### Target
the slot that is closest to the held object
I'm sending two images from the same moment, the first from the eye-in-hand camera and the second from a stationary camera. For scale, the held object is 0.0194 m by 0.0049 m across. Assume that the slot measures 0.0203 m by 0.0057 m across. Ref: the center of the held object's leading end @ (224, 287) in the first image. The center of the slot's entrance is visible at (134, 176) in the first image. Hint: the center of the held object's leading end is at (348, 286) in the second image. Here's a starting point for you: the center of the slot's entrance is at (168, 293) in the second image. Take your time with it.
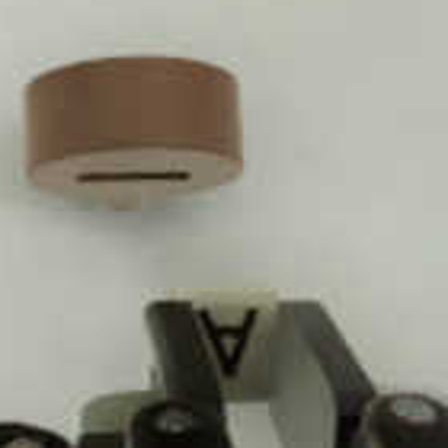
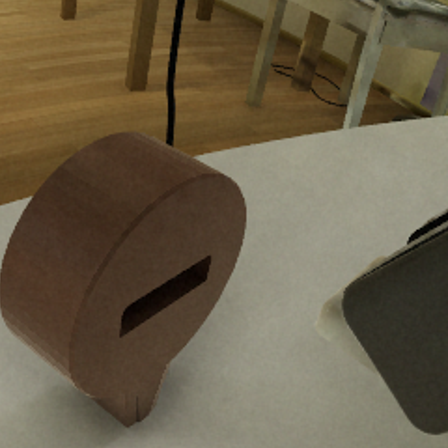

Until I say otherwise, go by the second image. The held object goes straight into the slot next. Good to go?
Not yet. Move the held object 15.3 mm toward the bottom of the picture and 4.6 mm nearer to the camera. Then push it straight in.
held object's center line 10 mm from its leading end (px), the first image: (227, 347)
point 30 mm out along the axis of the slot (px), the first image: (141, 347)
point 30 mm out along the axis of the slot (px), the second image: (334, 410)
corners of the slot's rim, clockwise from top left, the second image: (122, 309), (213, 252), (206, 280), (119, 338)
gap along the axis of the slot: 21.1 mm
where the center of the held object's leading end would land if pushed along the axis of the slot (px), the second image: (233, 215)
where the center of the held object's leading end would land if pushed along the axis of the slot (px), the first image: (217, 163)
